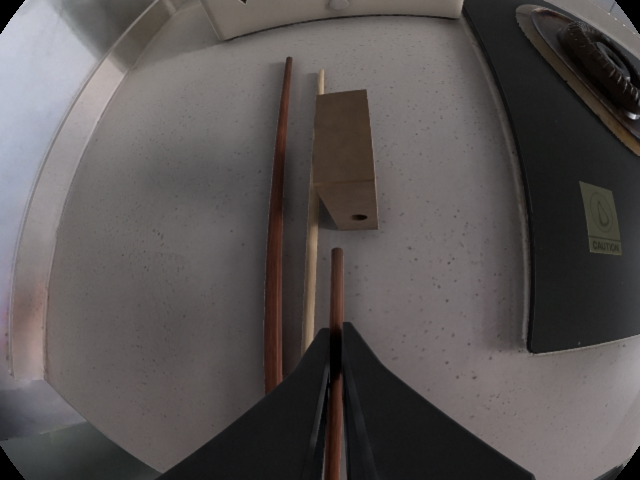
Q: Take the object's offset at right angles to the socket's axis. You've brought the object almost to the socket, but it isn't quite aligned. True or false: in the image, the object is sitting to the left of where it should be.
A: True

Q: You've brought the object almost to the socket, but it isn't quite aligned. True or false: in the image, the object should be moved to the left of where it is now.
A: False
